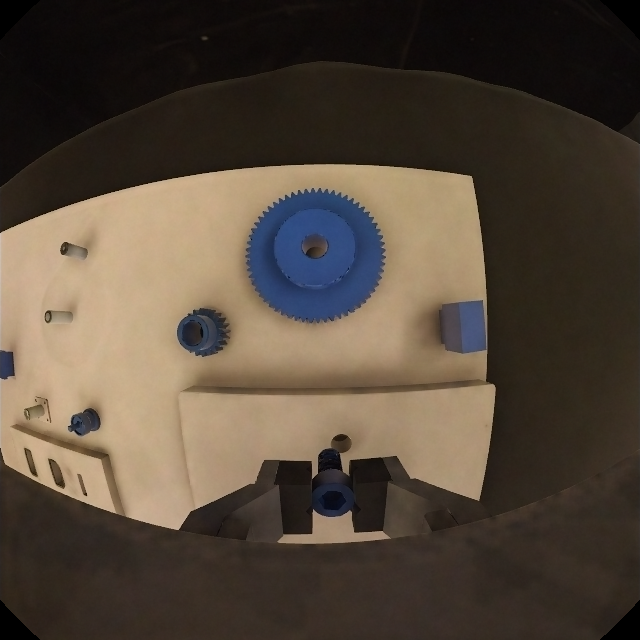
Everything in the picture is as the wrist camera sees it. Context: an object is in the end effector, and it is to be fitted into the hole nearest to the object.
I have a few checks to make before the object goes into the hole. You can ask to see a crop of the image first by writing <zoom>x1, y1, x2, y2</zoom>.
<zoom>280, 390, 400, 510</zoom>
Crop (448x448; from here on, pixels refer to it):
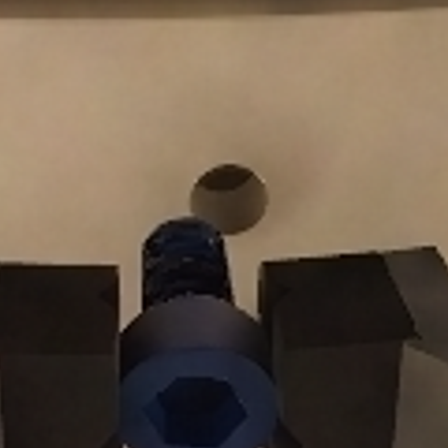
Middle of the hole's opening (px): (228, 201)
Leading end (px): (183, 251)
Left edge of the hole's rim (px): (190, 205)
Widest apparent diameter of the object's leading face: 84 px
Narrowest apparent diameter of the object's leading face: 72 px
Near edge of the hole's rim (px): (224, 166)
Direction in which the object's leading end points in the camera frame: [0.00, 0.00, 1.00]
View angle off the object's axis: 27°
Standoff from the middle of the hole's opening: 22.2 mm
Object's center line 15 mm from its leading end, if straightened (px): (188, 326)
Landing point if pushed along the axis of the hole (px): (178, 170)
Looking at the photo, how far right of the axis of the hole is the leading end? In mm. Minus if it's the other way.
-5.4
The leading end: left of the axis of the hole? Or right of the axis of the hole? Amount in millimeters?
5.4 mm left
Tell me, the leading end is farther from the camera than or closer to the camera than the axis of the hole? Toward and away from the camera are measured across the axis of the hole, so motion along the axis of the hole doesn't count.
Closer
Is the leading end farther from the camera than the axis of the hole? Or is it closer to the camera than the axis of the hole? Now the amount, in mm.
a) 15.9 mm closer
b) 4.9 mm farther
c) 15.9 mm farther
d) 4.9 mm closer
d
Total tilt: 1°
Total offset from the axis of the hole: 7.3 mm
